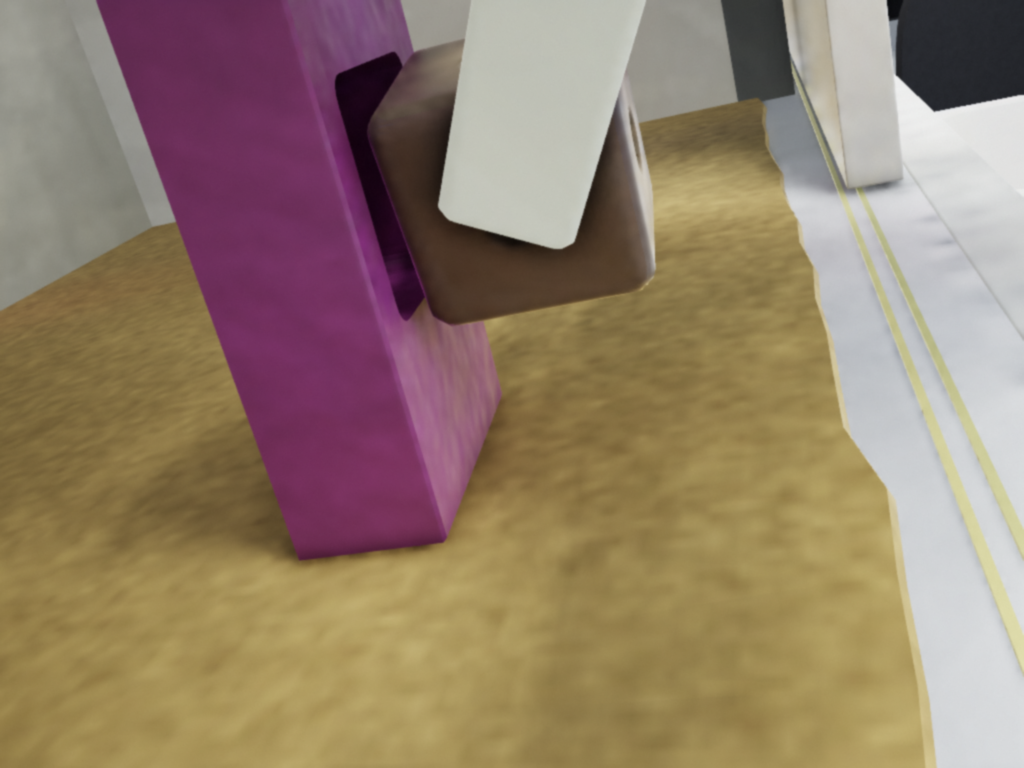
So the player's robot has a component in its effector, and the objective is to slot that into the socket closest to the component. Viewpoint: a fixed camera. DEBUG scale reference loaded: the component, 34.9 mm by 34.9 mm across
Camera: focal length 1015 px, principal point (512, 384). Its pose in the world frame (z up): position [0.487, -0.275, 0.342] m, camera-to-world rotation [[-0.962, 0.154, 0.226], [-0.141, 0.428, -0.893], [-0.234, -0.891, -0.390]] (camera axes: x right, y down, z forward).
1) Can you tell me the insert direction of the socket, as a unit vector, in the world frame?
[1.00, 0.00, 0.00]
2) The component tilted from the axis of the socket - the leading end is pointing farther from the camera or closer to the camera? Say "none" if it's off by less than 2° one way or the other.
none
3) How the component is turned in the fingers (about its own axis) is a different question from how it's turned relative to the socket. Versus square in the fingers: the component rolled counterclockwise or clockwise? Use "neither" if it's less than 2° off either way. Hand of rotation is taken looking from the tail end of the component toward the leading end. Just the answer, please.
Counterclockwise
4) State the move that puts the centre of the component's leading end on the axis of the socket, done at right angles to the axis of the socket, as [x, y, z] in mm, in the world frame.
[0.0, -0.2, 1.9]
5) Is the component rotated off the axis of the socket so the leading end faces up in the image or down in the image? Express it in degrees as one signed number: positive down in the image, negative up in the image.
1
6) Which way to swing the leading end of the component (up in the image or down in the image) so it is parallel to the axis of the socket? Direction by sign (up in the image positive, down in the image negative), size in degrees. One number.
1
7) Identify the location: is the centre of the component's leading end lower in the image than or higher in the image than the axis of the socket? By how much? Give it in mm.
Lower, 1.9 mm
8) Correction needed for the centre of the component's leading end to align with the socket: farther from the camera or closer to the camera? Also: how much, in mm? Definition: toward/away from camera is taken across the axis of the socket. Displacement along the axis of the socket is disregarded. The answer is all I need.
Closer, 0.2 mm
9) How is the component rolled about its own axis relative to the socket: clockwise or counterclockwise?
Counterclockwise
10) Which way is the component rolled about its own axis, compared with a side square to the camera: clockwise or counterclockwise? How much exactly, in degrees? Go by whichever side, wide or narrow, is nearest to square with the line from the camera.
Counterclockwise, 20°
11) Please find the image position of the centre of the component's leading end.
(418, 188)
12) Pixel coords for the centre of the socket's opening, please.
(400, 180)
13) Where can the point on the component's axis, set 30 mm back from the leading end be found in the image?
(603, 147)
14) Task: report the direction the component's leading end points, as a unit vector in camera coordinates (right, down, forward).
[-0.96, 0.17, 0.23]
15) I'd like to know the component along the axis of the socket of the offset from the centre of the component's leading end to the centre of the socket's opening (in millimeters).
2.5 mm
